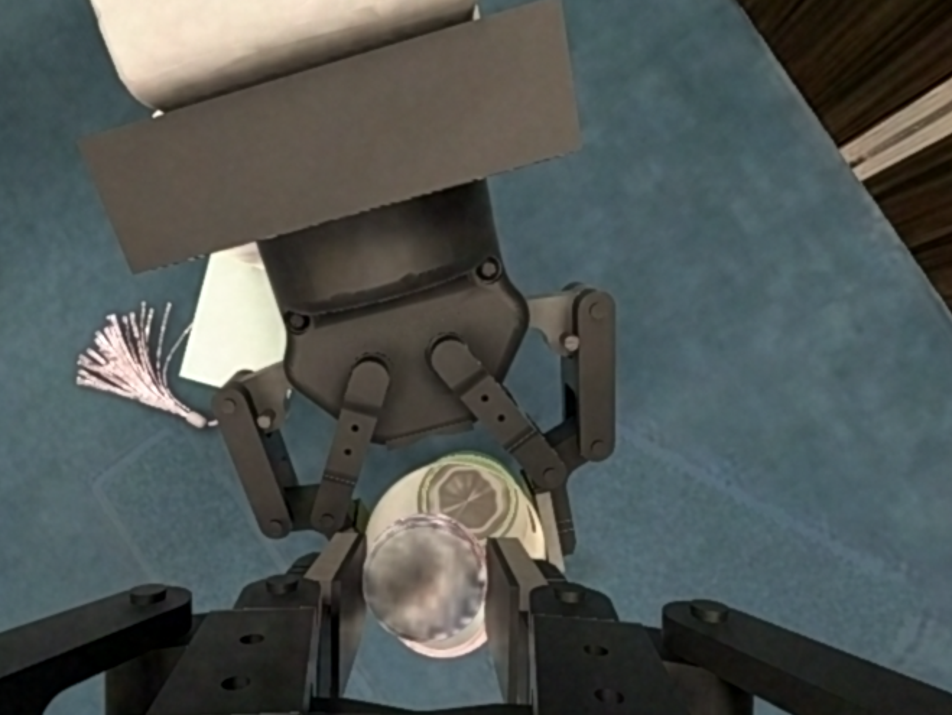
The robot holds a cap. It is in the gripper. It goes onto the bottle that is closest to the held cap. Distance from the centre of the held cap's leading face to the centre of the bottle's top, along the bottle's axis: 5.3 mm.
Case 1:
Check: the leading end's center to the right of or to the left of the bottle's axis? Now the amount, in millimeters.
4 mm left

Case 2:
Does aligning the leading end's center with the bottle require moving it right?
Yes

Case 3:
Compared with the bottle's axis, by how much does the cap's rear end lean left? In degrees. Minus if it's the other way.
-2

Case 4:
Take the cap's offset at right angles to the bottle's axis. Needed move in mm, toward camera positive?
-9 mm

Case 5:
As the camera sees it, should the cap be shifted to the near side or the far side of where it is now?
the far side
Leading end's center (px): (426, 572)
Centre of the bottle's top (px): (440, 605)
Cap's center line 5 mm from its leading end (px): (426, 579)
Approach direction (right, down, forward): [0.07, -0.03, 1.00]
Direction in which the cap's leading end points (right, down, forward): [0.03, -0.03, 1.00]
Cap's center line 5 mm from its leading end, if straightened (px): (425, 579)
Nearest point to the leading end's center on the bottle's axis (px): (439, 613)
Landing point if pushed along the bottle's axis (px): (427, 566)
